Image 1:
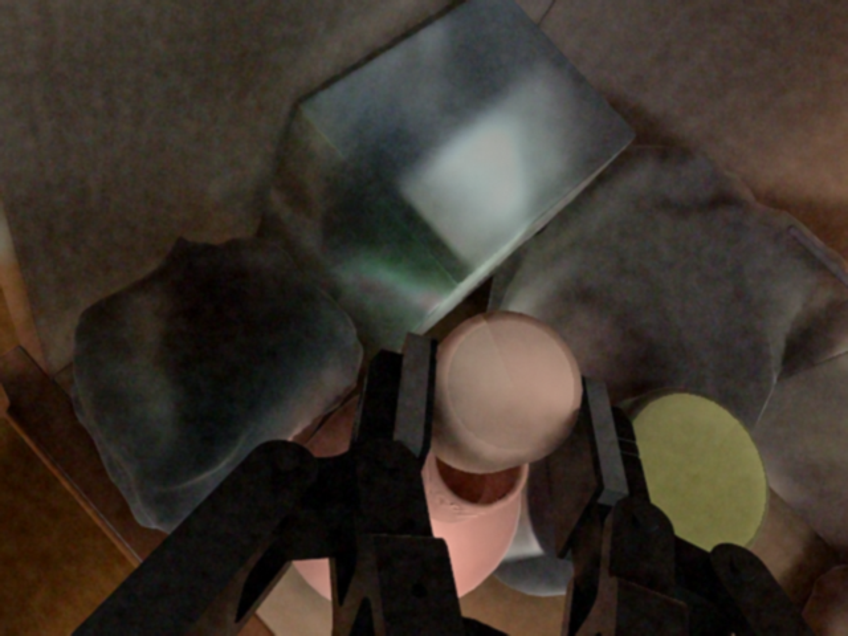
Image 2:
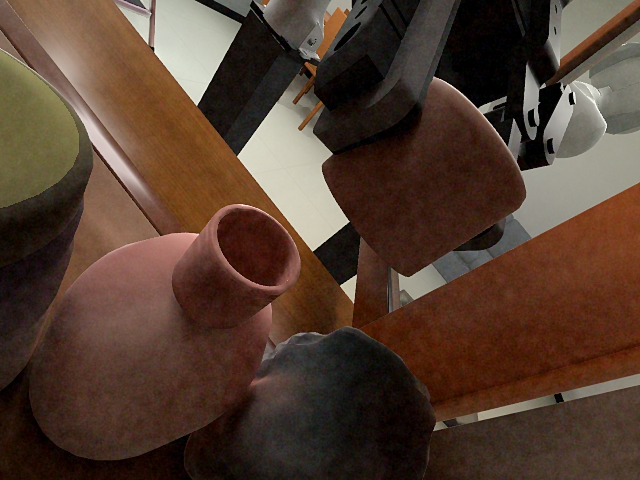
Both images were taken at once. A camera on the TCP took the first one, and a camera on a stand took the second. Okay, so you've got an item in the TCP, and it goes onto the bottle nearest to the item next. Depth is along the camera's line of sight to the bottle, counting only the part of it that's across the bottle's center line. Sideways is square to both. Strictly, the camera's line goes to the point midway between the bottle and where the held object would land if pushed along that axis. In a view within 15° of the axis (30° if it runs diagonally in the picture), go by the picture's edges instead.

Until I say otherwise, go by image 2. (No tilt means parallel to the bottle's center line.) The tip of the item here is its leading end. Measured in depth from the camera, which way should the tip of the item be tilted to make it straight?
Away from the camera
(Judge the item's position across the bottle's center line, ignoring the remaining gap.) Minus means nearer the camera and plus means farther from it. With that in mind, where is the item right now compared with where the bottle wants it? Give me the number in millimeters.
+3 mm
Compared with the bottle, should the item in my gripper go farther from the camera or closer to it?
It should go closer to the camera.
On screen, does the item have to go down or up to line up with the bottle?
Up
